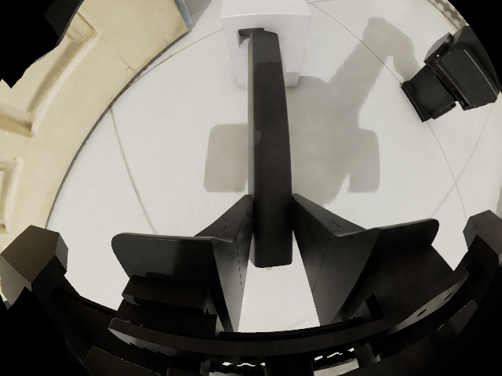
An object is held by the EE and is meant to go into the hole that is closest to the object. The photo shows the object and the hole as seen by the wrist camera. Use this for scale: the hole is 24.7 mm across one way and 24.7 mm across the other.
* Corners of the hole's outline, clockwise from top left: (235,29), (265,27), (266,47), (239,49)
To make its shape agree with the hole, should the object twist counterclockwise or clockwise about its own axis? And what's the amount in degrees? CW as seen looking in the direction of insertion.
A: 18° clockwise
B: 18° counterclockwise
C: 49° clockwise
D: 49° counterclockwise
B
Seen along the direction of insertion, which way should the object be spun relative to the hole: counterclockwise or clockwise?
It should be spun counterclockwise.
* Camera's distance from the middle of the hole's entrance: 18.0 cm
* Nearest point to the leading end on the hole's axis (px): (251,40)
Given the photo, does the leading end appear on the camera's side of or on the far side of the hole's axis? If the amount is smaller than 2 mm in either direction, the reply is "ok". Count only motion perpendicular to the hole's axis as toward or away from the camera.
ok
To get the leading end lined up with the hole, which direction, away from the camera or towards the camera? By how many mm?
Away, 0.2 mm
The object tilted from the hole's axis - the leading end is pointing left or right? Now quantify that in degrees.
Right, 1°
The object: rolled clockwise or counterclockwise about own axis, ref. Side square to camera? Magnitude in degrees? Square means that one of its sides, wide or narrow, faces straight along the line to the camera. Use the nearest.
Clockwise, 19°
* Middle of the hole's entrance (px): (251,38)
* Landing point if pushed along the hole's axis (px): (262,37)
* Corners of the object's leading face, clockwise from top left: (252,27), (279,33), (271,50), (246,46)
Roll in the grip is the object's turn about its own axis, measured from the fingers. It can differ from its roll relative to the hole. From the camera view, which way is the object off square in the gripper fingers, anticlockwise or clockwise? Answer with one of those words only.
clockwise
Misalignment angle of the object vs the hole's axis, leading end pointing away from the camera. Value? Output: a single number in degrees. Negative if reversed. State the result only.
+1
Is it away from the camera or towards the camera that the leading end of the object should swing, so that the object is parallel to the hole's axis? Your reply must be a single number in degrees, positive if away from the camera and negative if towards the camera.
-1
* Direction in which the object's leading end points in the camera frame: [-0.01, -0.99, 0.11]
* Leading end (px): (262,39)
